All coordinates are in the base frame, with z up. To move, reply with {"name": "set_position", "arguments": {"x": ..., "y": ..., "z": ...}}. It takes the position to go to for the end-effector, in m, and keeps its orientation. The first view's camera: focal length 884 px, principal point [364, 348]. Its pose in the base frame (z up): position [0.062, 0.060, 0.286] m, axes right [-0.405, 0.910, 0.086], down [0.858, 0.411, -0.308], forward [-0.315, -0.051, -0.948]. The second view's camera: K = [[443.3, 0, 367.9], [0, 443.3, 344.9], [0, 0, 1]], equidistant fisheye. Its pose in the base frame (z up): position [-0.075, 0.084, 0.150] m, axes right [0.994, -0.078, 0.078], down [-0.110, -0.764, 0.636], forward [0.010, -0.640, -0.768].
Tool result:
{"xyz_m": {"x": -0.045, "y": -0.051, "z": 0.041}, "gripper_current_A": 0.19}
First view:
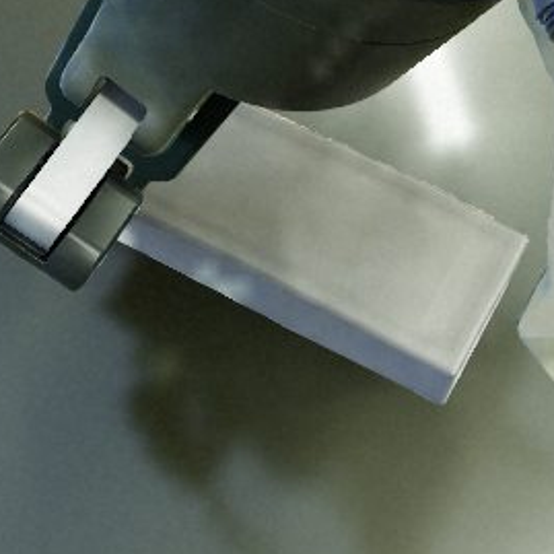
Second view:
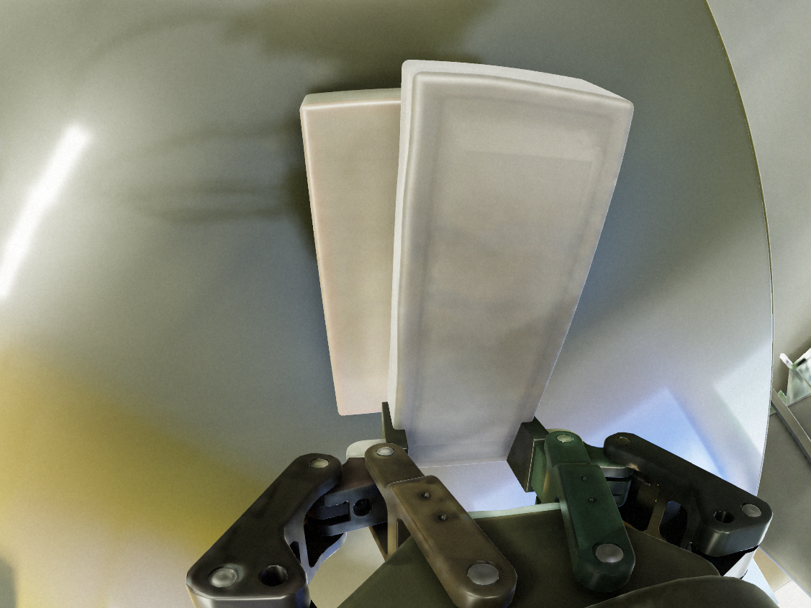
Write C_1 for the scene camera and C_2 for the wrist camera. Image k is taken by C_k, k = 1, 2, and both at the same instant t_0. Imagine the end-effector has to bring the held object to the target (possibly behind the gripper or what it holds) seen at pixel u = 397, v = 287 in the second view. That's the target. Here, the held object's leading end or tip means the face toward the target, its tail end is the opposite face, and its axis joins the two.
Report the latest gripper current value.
0.19 A
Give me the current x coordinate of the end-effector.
-0.045 m
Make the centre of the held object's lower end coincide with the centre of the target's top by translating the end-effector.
{"name": "set_position", "arguments": {"x": -0.066, "y": -0.058, "z": 0.030}}
